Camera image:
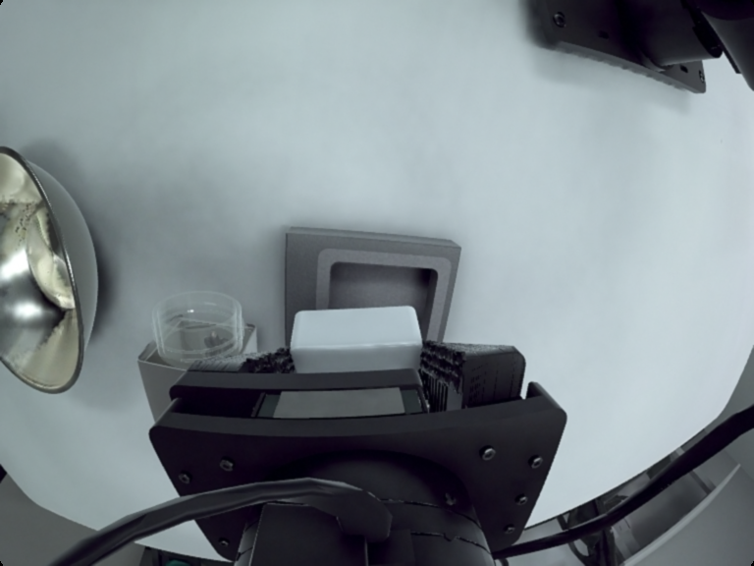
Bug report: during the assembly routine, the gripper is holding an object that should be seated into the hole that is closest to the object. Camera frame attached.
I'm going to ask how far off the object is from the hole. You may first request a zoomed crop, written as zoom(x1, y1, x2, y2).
zoom(220, 170, 530, 480)
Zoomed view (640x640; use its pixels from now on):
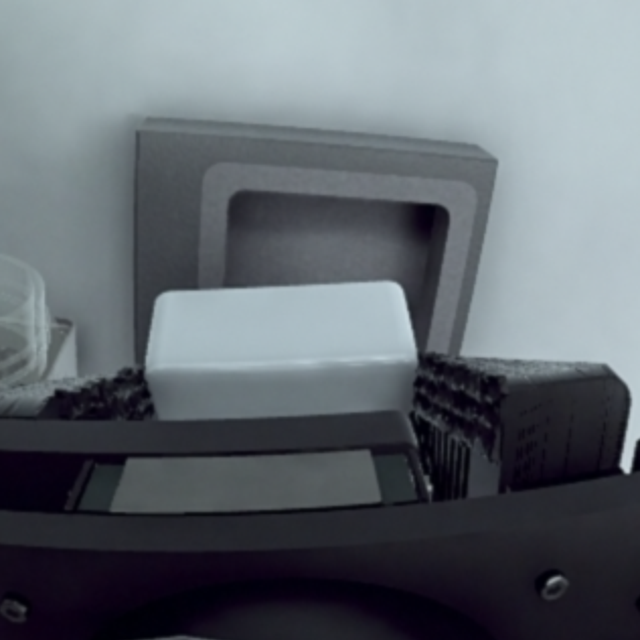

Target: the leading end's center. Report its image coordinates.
(284, 369)

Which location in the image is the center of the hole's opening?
(331, 300)

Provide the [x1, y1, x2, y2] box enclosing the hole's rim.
[218, 188, 453, 393]

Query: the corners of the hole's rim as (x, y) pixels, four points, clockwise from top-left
(228, 188), (453, 205), (417, 393), (218, 387)

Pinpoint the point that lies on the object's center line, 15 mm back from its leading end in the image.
(285, 414)

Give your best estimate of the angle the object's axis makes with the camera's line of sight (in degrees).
50°

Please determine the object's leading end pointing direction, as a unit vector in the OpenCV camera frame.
[-0.07, -0.61, 0.79]

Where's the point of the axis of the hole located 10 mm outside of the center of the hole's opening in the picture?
(335, 317)

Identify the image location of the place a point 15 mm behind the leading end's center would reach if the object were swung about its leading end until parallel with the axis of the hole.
(287, 401)

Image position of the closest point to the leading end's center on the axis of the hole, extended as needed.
(337, 325)

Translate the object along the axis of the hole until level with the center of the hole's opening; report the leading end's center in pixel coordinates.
(281, 342)

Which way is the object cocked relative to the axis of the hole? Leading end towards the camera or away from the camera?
Towards

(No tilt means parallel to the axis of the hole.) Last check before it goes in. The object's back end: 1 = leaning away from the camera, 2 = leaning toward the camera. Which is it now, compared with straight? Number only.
1

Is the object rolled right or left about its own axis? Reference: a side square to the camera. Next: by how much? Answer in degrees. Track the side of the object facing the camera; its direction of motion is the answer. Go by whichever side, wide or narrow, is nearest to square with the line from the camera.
Left, 2°

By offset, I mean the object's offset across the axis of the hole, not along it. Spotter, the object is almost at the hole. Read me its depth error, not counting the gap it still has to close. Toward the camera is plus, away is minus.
-10.2 mm

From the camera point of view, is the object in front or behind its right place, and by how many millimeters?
Behind, 10.2 mm

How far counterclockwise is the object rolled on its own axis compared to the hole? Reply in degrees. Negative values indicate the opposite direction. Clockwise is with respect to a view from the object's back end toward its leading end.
+8

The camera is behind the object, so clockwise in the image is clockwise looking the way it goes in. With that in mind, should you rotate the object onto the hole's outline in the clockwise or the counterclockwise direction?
Rotate it in the clockwise direction.

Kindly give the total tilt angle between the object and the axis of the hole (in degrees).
18°
